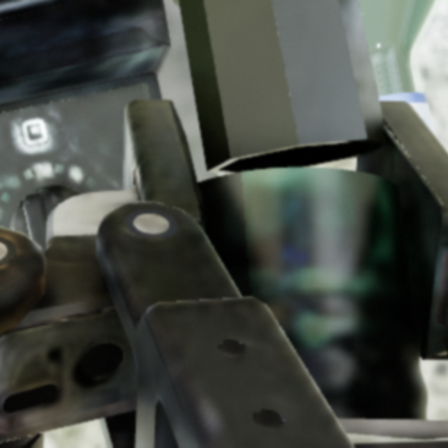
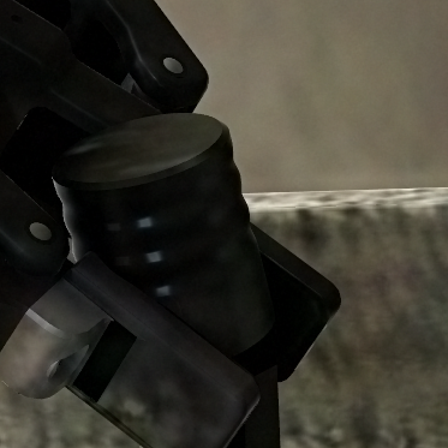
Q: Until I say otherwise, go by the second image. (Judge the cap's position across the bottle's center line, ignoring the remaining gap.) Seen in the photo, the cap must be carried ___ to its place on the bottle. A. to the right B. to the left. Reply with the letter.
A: A

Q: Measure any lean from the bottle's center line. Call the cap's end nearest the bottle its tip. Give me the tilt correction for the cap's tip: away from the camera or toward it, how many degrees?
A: Toward the camera, 3°

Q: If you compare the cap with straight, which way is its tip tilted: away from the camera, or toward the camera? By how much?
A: Away from the camera, 3 degrees

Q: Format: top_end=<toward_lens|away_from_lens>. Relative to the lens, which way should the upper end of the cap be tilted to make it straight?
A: top_end=away_from_lens

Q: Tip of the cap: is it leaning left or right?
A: Right.

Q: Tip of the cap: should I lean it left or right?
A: Left.

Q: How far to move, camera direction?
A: 2.0 mm away from the camera.
